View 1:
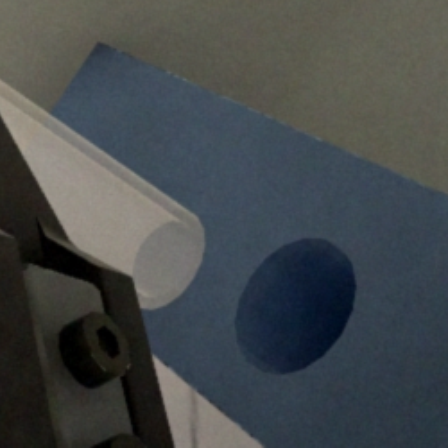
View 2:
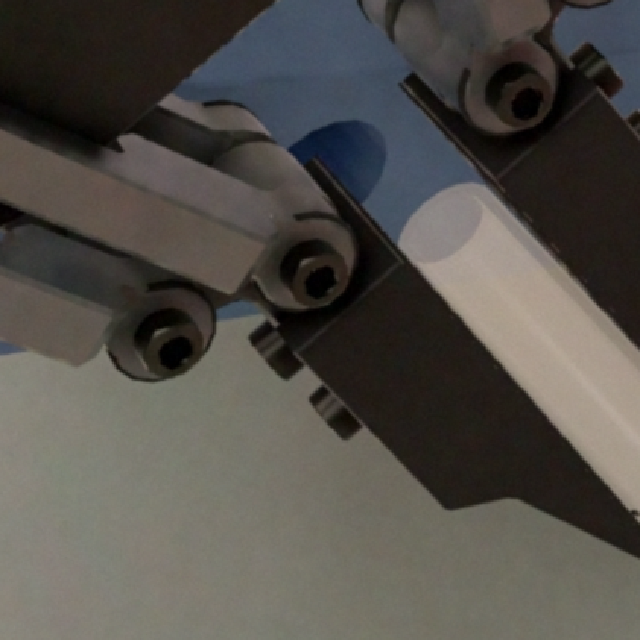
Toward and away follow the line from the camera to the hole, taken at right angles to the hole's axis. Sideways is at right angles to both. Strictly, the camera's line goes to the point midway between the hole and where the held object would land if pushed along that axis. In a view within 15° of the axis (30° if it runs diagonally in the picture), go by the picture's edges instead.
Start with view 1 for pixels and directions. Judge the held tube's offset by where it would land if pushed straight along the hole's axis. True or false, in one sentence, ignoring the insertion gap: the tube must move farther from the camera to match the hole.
False, it must not move farther from the camera.
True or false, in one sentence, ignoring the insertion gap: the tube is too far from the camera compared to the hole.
True, it is too far from the camera.
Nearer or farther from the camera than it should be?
farther
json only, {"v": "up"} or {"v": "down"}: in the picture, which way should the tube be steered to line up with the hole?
{"v": "up"}
